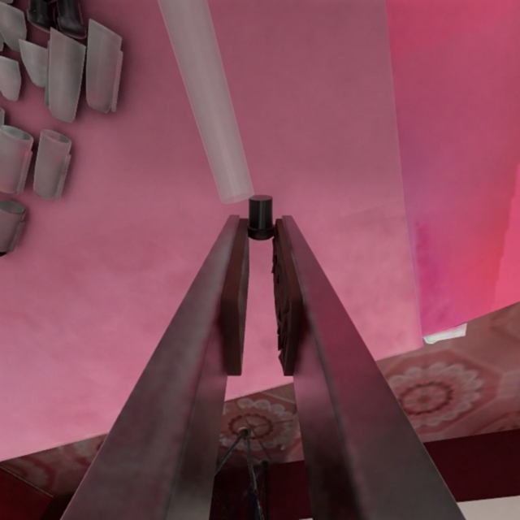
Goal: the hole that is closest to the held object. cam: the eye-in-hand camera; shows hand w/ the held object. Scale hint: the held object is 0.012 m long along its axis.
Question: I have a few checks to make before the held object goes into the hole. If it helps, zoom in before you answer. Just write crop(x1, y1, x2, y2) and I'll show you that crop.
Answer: crop(210, 160, 330, 280)
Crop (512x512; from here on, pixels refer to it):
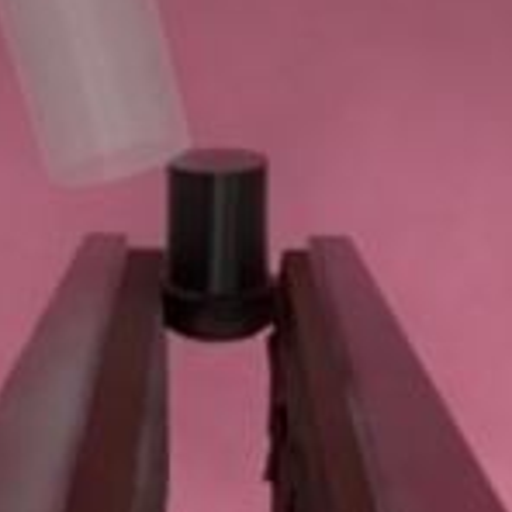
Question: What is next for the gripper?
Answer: Tilt the held object's tail end 12.8° right, pivoting on its leading end. Shift the held object 6.3 mm left. Then push it straight in.
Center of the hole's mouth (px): [120, 161]
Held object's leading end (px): [216, 159]
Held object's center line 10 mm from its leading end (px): [217, 299]
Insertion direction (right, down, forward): [-0.23, -0.85, -0.47]
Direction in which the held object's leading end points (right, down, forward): [-0.01, -0.88, -0.48]
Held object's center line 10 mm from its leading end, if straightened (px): [248, 295]
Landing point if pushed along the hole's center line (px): [211, 137]
